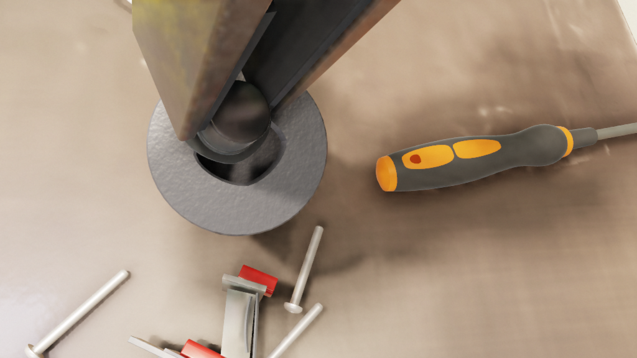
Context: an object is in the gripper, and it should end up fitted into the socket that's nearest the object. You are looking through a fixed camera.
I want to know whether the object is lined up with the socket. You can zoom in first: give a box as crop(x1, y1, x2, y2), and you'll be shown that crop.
crop(70, 30, 300, 260)
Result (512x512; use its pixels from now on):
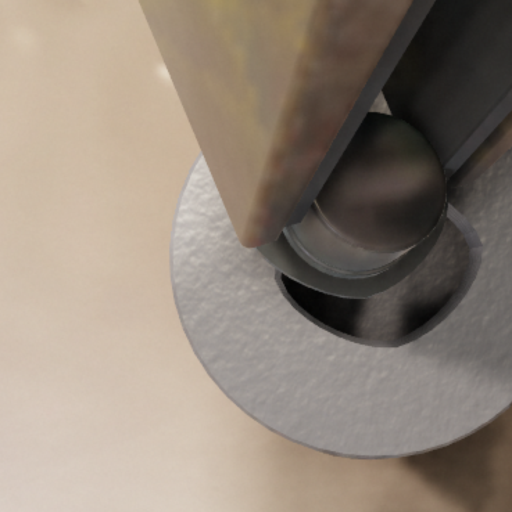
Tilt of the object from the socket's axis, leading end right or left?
left
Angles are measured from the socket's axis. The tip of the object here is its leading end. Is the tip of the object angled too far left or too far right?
Too far left
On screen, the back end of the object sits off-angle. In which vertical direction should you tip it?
Down
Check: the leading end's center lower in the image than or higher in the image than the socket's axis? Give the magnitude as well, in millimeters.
higher, 5.8 mm
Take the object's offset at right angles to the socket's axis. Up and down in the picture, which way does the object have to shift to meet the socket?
Down
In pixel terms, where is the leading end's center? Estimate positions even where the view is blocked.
x=347, y=212
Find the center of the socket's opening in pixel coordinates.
x=381, y=262
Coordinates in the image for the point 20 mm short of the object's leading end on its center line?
x=395, y=164
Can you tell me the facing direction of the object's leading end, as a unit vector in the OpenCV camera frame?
[-0.43, 0.12, 0.89]
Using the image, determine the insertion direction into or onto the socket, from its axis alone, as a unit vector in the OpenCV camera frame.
[-0.22, -0.06, 0.97]
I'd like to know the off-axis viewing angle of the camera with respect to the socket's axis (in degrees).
2 degrees
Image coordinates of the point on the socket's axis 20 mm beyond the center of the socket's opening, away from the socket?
x=388, y=259
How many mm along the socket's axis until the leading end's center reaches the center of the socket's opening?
Hard to tell from nearly end-on: roughly 6 to 19 mm. A side view would settle it.
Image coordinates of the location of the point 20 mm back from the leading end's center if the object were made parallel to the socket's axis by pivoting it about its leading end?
x=348, y=199
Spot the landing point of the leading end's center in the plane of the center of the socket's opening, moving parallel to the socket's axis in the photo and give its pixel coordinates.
x=346, y=216
